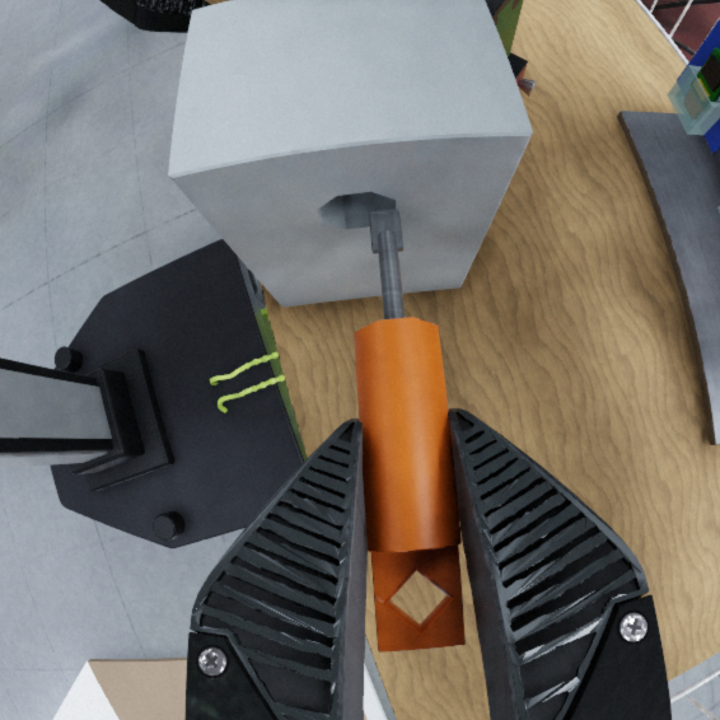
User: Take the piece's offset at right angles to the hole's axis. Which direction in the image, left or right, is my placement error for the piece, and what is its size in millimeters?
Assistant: Right, 7.0 mm
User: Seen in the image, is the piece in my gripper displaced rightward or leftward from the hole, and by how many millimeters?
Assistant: Rightward, 7.0 mm
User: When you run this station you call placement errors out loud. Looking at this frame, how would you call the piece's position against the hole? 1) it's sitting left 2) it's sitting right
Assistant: 2
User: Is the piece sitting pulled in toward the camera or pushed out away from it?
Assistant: Pulled in toward the camera, 2.3 mm.
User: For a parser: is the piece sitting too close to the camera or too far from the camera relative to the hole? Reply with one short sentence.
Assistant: It is too close to the camera.
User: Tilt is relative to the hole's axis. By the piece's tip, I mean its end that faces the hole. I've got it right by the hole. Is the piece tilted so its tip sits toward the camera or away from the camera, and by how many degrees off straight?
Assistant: Tip away from the camera, 11°
